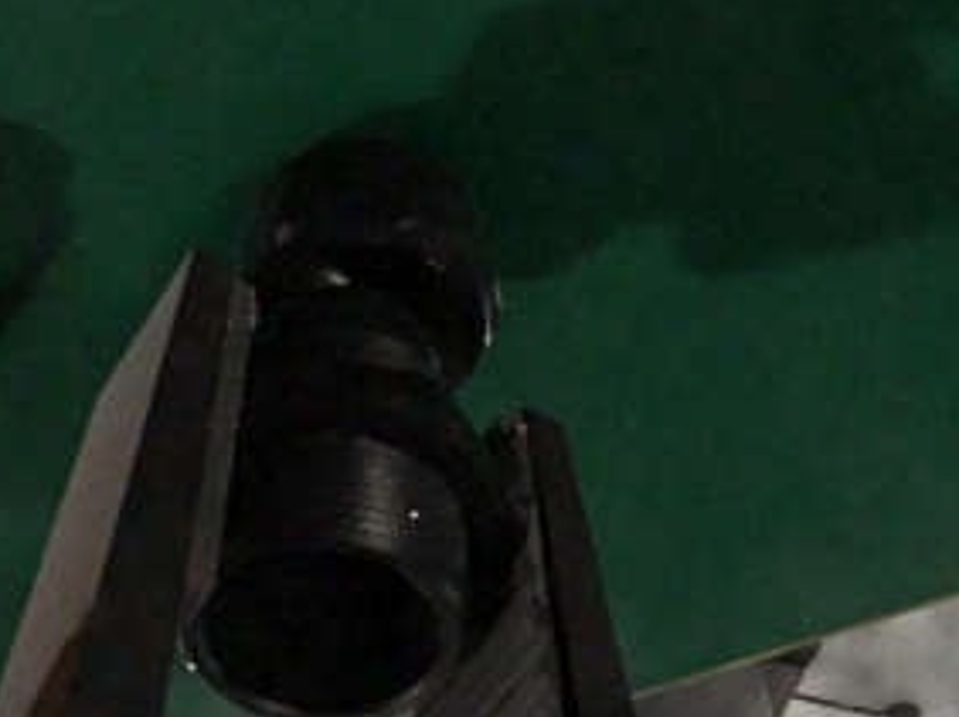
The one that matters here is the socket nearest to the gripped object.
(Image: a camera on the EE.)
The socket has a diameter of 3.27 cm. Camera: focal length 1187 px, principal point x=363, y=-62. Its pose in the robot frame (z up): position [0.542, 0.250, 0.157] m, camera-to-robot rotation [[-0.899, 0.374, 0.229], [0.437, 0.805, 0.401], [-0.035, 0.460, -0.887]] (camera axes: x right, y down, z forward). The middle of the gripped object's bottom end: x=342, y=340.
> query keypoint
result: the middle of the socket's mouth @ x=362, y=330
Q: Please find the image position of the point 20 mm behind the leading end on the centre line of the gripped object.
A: x=334, y=451
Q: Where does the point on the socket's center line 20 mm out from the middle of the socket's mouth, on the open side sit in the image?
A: x=357, y=442
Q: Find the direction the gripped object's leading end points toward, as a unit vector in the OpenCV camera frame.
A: [0.03, -0.41, 0.91]
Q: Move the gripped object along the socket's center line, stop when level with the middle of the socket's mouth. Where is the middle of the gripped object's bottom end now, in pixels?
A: x=344, y=313
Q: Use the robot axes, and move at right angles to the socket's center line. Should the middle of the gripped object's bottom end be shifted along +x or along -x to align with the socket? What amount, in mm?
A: 1.0 mm -x
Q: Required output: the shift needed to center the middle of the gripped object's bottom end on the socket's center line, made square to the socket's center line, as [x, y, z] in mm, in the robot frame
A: [-1.0, 4.2, 0.0]
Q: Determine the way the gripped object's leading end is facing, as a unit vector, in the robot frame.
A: [0.03, 0.06, -1.00]
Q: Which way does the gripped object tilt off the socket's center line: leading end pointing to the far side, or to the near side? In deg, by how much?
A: 4° to the far side
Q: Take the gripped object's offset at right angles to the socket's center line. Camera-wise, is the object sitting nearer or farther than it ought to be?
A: nearer
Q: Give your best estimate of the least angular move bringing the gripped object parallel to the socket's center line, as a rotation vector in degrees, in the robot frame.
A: [-3, 2, 0]
